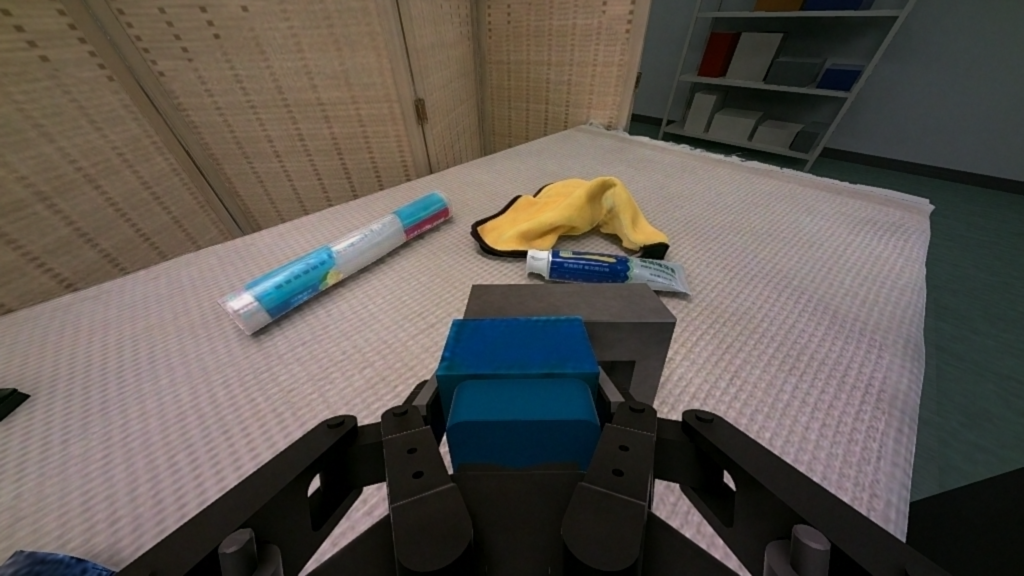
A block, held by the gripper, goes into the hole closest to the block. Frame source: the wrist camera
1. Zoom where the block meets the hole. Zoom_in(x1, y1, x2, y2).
zoom_in(300, 186, 690, 576)
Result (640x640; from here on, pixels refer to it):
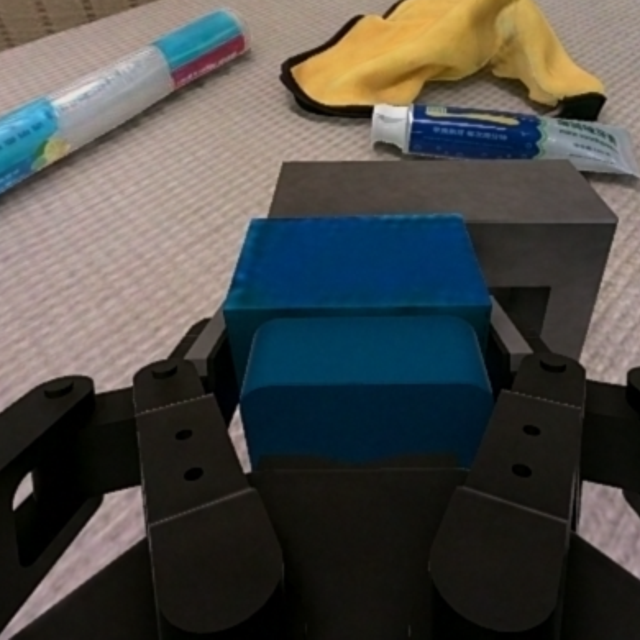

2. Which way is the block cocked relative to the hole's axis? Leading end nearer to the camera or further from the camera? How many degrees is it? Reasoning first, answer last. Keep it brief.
If it were straight, the block would be seen about 42° from end-on
It's seen about 42° from end-on
Its tail end leans 42 - 42 = 0°
Answer: 0°

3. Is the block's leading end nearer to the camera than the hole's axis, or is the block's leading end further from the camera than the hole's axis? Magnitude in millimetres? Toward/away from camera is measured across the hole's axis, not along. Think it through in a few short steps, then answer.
Leading end at (358, 297), hole at (445, 357)
Gap along the axis ≈ 4.1 mm
Pushed straight in, it lands at (357, 289)
Its miss has a component of 76.8 px nearer to the camera
Scale that way ≈ 2.13 px/mm
Offset = 76.8 / 2.13 = 36.1 mm
Answer: 36.1 mm nearer

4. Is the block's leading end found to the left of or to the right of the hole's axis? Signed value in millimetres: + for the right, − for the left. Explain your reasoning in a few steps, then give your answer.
Leading end at (358, 297), hole at (445, 357)
Gap along the axis ≈ 4.1 mm
Pushed straight in, it lands at (357, 289)
Its miss has a component of 78.8 px to the left
Scale that way ≈ 2.88 px/mm
Offset = 78.8 / 2.88 = 27.4 mm
Answer: -27.4

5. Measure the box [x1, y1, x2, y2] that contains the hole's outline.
[355, 286, 551, 418]

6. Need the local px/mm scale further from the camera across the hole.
2.0

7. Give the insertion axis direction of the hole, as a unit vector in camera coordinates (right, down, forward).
[0.01, -0.46, 0.89]

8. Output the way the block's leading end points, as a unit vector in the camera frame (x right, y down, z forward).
[0.01, -0.47, 0.88]

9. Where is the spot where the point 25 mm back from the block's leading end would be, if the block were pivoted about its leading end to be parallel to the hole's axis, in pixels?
(358, 358)
